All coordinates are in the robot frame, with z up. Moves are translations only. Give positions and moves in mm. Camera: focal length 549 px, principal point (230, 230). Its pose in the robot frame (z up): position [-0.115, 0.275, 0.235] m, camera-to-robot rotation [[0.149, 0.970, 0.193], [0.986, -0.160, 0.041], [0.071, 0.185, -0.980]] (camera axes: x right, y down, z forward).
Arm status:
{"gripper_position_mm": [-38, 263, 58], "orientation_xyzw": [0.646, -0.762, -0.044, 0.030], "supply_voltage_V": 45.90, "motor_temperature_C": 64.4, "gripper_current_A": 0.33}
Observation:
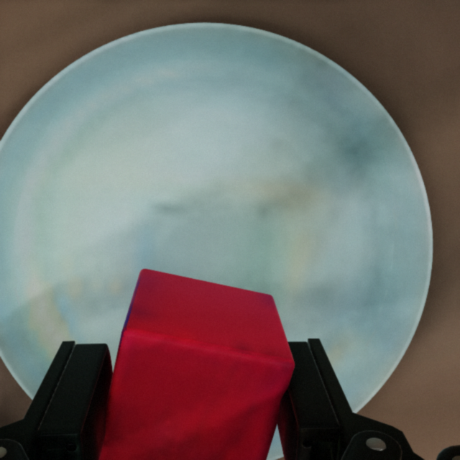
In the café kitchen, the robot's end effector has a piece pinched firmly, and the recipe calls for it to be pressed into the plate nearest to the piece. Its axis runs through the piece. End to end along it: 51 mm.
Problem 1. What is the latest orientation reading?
[0.646, -0.762, -0.044, 0.030]
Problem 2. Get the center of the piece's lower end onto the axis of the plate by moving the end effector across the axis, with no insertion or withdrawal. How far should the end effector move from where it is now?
[-23, 10, 0]
